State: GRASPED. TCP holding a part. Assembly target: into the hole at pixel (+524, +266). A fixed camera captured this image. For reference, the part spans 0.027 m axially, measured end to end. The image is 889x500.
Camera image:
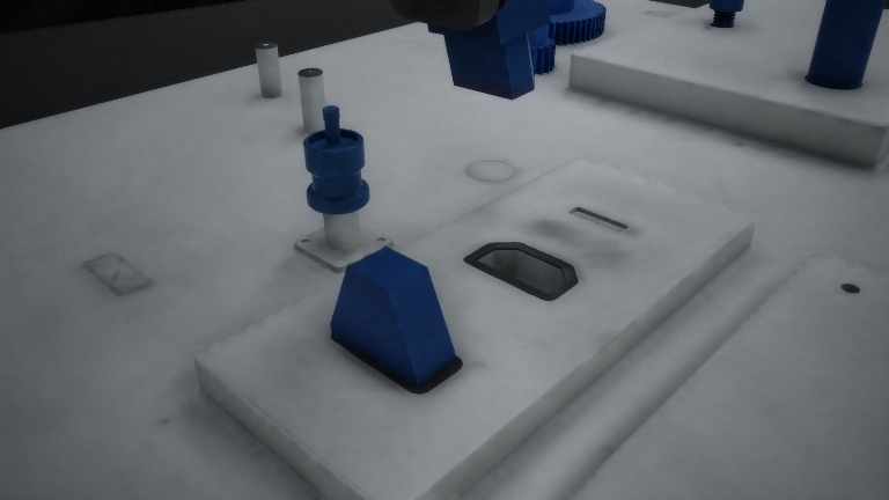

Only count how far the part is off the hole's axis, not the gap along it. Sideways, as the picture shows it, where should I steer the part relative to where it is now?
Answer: Further right
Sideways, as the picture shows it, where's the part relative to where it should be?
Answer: Too far left
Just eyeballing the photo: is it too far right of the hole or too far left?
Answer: It's too far left.
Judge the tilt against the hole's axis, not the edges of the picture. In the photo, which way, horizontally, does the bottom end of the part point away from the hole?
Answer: Right
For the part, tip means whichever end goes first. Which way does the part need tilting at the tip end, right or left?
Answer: Left
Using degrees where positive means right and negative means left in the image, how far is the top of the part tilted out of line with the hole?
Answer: -11.3°
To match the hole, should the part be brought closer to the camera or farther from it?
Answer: Closer
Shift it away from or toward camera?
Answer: Toward
